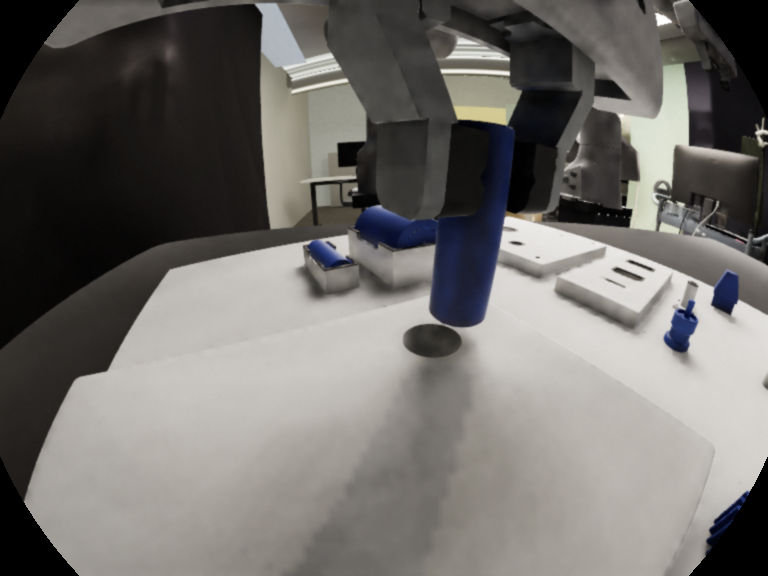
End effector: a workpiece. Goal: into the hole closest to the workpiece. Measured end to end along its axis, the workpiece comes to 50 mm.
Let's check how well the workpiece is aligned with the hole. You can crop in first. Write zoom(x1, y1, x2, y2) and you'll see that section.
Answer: zoom(370, 180, 610, 420)
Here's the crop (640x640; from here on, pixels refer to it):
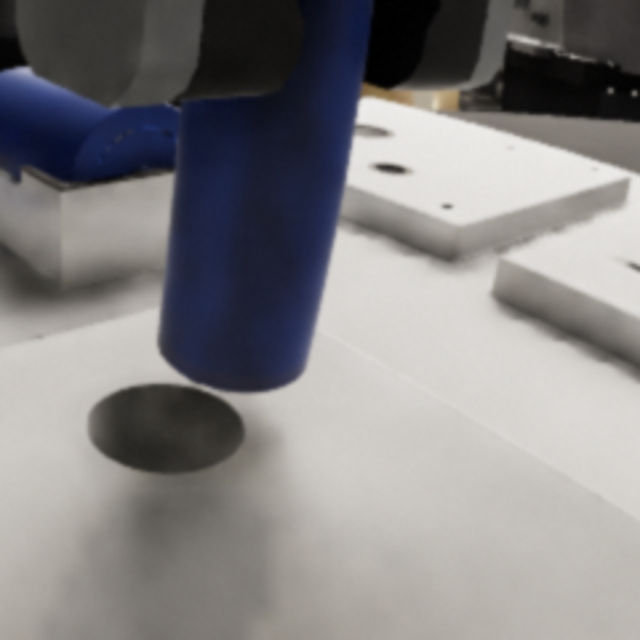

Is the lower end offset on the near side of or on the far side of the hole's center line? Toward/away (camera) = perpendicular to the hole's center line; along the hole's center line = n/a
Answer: far side

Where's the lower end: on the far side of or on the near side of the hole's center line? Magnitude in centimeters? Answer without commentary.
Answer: far side, 0.41 cm

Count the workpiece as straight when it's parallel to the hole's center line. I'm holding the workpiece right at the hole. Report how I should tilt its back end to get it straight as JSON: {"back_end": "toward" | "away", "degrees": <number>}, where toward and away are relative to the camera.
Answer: {"back_end": "away", "degrees": 5}

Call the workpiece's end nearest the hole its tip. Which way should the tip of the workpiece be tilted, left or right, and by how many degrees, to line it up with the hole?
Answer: Right, 4 degrees

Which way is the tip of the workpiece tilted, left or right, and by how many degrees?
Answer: Left, 4 degrees

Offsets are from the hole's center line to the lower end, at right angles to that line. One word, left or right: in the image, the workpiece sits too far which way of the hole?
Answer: right

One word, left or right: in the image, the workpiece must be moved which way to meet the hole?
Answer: left

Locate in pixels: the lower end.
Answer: (232, 350)

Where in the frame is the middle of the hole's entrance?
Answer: (165, 424)

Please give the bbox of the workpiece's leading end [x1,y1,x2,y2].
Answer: [156, 310, 306, 397]

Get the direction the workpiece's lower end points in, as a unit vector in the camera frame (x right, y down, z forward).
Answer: [-0.02, 0.87, 0.49]

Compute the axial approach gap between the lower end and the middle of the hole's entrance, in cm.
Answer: 0.73 cm

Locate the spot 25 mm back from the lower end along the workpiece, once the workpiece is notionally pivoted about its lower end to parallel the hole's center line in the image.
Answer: (248, 115)

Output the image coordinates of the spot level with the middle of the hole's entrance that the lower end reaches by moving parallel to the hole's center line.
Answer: (226, 408)

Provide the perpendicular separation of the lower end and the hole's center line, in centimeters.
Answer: 0.77 cm
